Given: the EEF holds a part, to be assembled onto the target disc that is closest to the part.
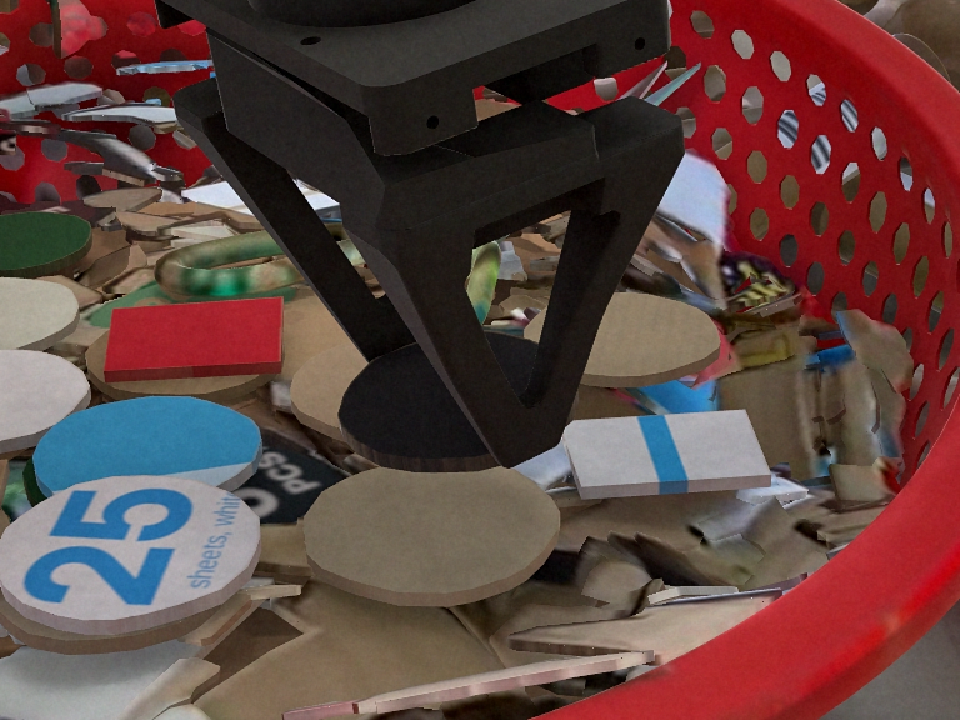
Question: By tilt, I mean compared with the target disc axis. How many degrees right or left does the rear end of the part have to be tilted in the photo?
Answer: 6.0° right.

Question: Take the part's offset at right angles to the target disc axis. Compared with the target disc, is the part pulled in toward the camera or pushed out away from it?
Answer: Pulled in

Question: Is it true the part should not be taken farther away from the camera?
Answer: No

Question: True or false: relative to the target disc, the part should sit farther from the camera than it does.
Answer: True

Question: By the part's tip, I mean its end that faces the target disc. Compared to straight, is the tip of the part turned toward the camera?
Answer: No

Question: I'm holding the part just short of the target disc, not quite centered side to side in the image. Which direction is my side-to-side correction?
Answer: Leftward.

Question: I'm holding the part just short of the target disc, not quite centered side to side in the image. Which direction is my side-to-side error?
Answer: Rightward.

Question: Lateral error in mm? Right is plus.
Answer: 8 mm
